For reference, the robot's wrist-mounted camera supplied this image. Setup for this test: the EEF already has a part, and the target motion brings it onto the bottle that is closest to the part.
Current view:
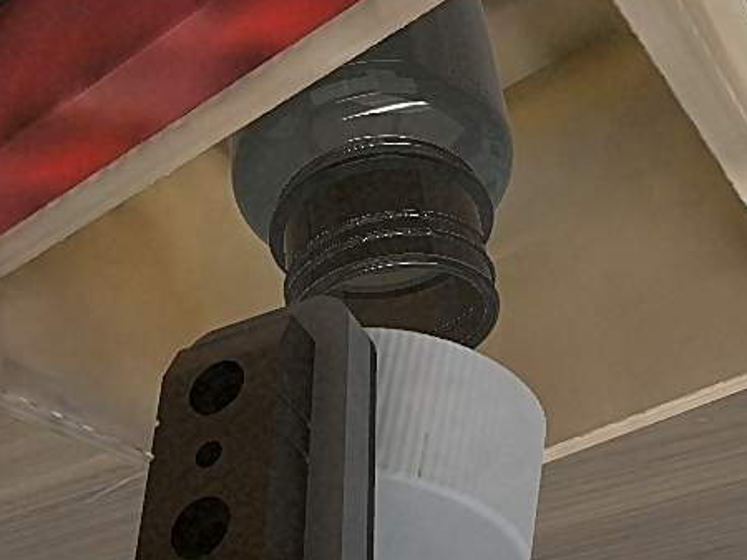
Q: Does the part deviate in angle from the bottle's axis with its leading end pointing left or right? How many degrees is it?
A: Right, 16 deg
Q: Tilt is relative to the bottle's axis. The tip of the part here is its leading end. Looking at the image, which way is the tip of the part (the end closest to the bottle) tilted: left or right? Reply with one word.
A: right
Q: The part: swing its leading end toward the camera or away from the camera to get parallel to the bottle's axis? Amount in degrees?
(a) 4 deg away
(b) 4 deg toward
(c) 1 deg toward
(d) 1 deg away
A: b
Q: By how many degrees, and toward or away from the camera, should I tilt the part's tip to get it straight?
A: 4 degrees, toward the camera.
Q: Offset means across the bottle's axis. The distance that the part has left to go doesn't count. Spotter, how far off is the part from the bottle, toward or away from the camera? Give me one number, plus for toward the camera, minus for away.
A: +20.0 mm
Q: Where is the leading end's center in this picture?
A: [399, 412]
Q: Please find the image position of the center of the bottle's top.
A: [395, 327]
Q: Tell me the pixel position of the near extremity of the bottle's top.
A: [386, 263]
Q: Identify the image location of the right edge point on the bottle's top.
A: [502, 311]
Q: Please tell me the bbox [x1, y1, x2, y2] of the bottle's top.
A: [289, 262, 501, 381]
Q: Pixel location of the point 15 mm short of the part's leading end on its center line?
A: [379, 519]
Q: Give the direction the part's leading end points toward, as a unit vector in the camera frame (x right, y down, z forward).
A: [0.18, -0.86, 0.48]
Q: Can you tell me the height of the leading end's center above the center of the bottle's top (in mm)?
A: 25.5 mm
